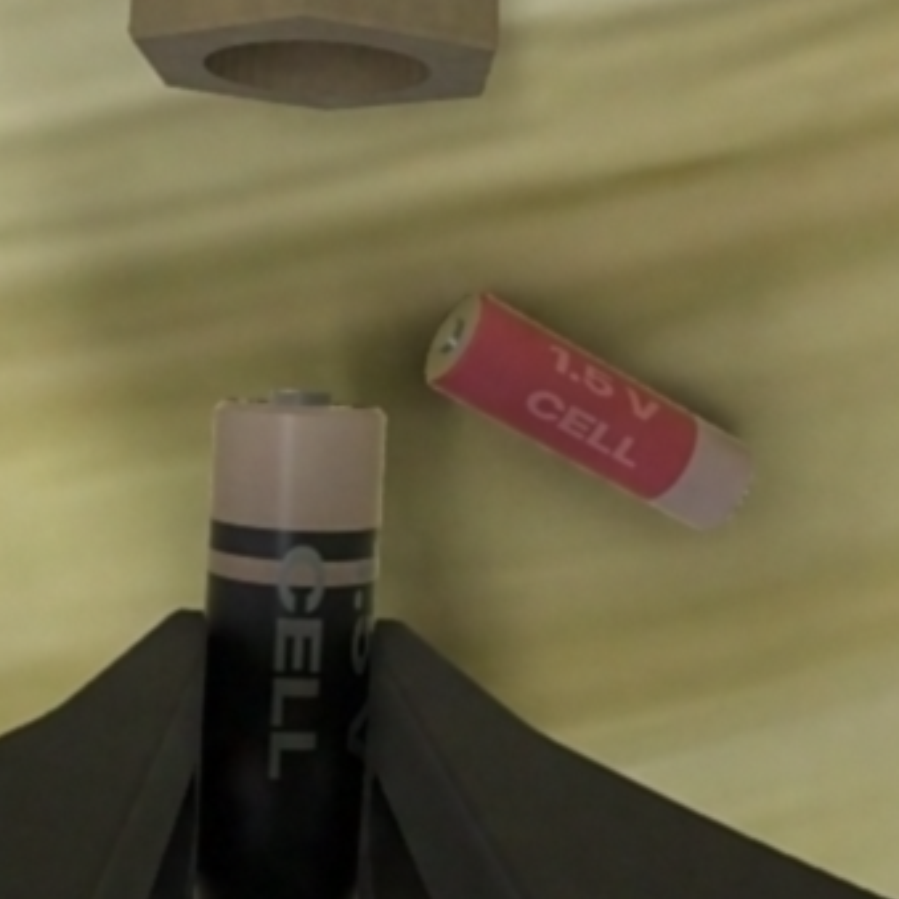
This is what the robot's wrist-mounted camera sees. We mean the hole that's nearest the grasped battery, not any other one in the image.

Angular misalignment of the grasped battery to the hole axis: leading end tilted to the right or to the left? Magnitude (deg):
0 deg

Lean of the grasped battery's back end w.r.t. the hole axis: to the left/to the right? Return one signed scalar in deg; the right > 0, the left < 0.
0
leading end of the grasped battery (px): [301, 391]
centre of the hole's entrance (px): [317, 69]
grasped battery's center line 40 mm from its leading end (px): [277, 843]
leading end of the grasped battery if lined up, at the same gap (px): [302, 391]
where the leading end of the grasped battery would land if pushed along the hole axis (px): [316, 70]
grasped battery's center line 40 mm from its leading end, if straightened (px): [280, 844]
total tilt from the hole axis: 0 deg
